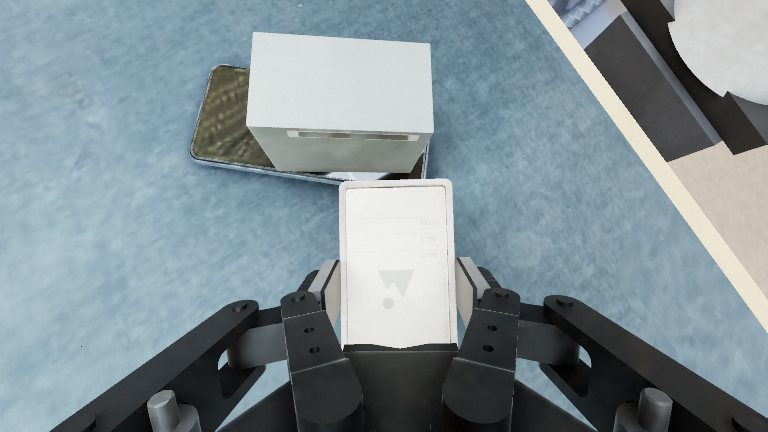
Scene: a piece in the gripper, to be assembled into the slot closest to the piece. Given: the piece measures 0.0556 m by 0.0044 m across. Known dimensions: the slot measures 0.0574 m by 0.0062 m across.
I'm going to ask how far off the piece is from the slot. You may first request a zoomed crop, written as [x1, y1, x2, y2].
[200, 40, 540, 380]
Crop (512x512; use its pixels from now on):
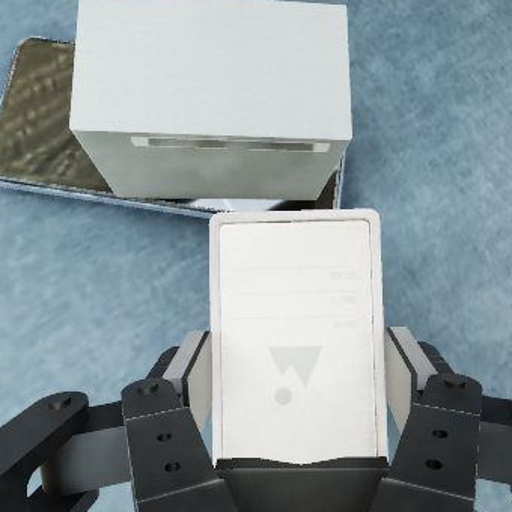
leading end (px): (293, 211)
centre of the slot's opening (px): (232, 144)
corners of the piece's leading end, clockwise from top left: (211, 212), (376, 207), (374, 210), (213, 214)
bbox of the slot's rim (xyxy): [144, 137, 317, 151]
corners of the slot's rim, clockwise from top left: (144, 137), (317, 143), (313, 151), (147, 145)
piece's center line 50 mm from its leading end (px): (297, 364)
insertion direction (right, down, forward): [-0.01, -0.98, 0.19]
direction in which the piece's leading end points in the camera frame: [-0.02, -1.00, 0.05]
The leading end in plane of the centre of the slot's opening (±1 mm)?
no
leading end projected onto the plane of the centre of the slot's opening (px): (292, 142)
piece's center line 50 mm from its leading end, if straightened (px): (296, 366)
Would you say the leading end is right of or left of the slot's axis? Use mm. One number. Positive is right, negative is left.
20.3
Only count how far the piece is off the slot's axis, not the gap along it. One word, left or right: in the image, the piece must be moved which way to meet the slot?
left
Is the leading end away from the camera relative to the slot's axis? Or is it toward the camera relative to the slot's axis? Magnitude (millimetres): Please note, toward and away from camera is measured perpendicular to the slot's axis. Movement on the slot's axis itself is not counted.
toward, 1.5 mm
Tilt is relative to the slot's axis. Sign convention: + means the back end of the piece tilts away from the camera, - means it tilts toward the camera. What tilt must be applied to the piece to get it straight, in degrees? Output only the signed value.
-8
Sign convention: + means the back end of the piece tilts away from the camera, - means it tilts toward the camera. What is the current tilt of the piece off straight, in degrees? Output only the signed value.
+8
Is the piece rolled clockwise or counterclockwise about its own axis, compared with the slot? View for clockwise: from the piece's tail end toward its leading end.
counterclockwise
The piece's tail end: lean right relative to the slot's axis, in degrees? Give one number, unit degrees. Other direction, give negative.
1
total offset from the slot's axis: 20.4 mm
